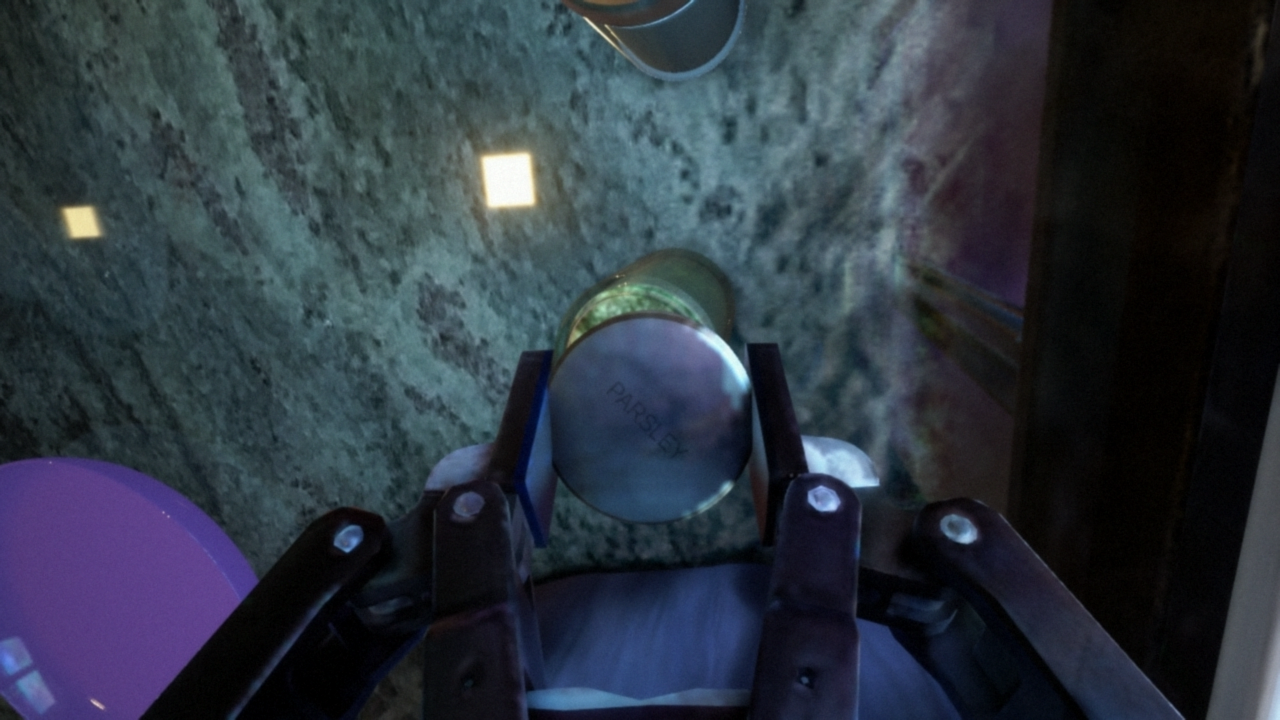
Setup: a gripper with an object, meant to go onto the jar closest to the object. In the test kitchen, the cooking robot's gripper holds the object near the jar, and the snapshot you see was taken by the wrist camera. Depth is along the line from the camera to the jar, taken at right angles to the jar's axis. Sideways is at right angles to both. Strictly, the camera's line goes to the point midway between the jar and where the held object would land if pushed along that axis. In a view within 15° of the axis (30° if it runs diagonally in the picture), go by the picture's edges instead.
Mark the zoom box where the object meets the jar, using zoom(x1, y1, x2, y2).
zoom(500, 300, 860, 660)
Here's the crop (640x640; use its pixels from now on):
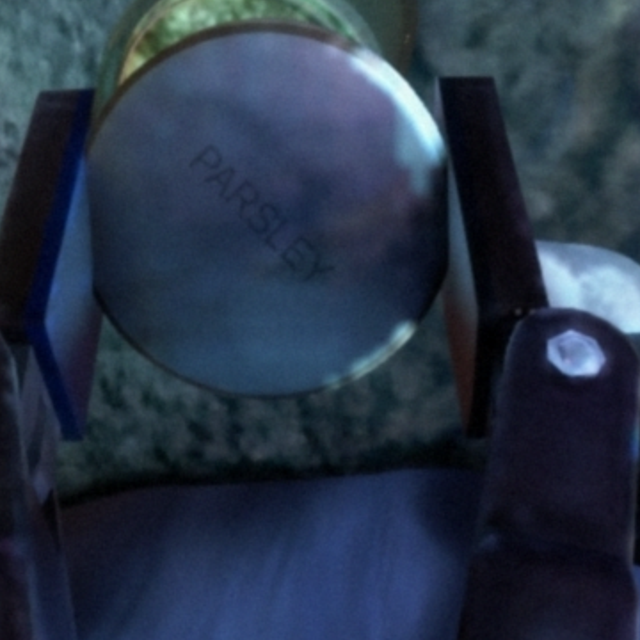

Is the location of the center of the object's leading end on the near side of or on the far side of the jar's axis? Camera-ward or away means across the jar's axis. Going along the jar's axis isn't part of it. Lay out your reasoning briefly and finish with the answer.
Leading end at (266, 195), jar at (232, 120)
Gap along the axis ≈ 13.1 mm
Pushed straight on, it lands at (283, 162)
Its miss has a component of 9.1 px to the far side
Scale that way ≈ 6.84 px/mm
Offset = 9.1 / 6.84 = 1.3 mm
Answer: Far side

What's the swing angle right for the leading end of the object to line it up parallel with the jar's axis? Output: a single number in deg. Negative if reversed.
2

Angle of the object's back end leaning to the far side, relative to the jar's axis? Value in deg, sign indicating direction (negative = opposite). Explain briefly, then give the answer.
If it were straight, the object would be seen about 23° from end-on
It's seen about 11° from end-on
Its back end leans 23 - 11 = 12° to the near side, so its leading end points to the far side
Answer: -12

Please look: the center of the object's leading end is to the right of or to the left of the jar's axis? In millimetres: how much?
8.9 mm right

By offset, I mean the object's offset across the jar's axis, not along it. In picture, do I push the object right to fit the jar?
No
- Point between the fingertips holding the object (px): (265, 130)
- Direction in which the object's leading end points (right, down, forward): [0.05, -0.11, 0.99]
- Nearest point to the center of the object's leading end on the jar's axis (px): (211, 149)
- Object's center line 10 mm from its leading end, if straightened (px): (251, 224)
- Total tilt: 12°
